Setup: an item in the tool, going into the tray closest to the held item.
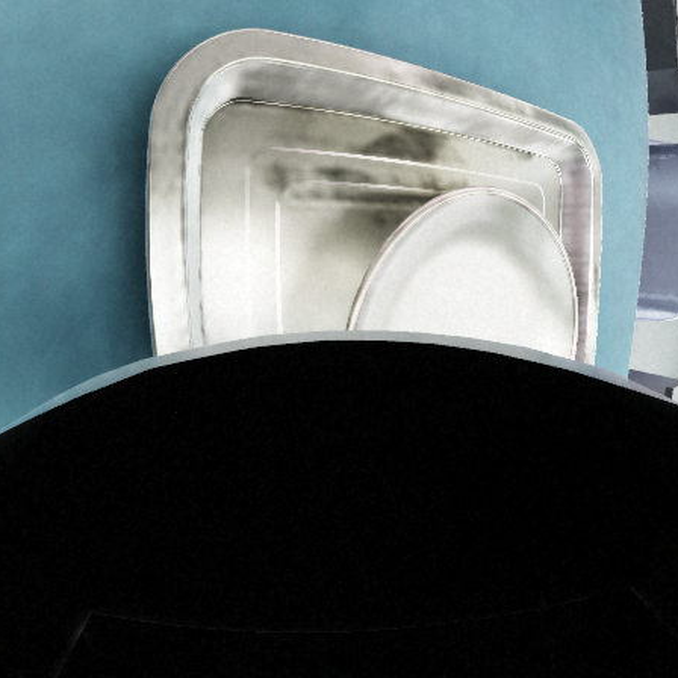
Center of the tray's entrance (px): (459, 284)
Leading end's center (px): (464, 348)
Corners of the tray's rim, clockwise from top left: (196, 50), (593, 147), (582, 401), (221, 534)
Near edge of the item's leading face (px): (373, 338)
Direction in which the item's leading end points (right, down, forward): [-0.66, -0.15, 0.73]
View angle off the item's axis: 46 deg
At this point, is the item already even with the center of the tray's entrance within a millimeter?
No
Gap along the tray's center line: 4 mm
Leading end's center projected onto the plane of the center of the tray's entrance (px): (457, 347)
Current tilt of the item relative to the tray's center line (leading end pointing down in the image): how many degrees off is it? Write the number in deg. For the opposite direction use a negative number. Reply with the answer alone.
-1
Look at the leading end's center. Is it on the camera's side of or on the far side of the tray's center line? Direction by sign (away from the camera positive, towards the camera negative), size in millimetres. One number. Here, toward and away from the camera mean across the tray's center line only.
6
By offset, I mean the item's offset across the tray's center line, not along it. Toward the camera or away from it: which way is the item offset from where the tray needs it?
Away
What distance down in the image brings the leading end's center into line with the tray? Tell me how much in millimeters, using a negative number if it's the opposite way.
-27
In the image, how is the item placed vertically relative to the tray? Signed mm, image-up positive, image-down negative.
-27 mm
